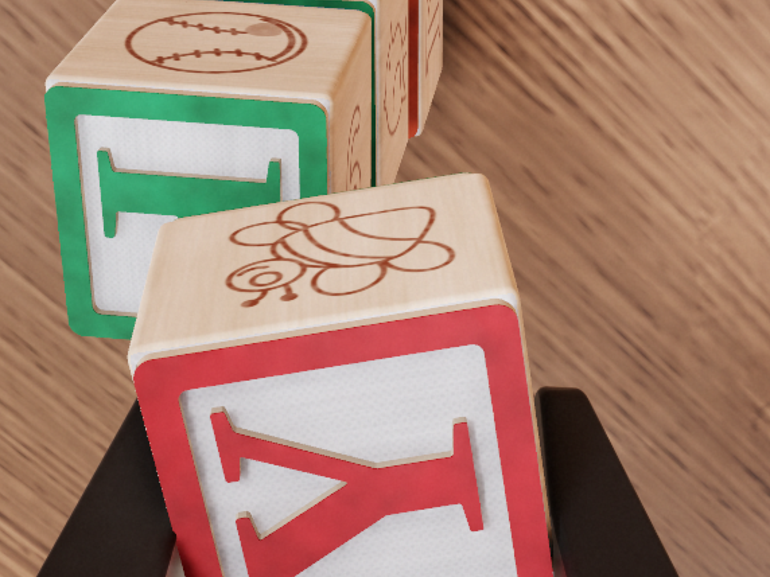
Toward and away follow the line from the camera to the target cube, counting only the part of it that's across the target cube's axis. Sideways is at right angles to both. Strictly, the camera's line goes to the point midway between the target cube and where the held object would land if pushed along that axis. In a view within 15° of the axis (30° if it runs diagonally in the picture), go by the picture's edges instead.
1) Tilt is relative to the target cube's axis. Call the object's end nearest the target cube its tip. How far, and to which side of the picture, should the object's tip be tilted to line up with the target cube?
7° to the right

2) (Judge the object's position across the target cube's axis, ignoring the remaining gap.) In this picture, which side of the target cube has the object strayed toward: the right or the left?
It has strayed toward the right.

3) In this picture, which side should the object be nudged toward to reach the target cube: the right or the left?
It should be nudged toward the left.

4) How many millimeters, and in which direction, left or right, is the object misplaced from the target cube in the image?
18.5 mm, right

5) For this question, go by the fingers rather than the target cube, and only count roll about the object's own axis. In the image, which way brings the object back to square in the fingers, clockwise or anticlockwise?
clockwise

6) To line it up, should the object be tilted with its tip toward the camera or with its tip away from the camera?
Tilt it 8° with its tip toward the camera.

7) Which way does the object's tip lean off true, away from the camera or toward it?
Away

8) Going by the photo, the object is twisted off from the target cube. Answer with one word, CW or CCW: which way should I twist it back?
CW

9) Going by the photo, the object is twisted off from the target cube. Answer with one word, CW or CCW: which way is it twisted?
CCW

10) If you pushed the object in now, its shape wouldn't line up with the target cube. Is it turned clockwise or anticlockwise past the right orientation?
It's turned anticlockwise past it.
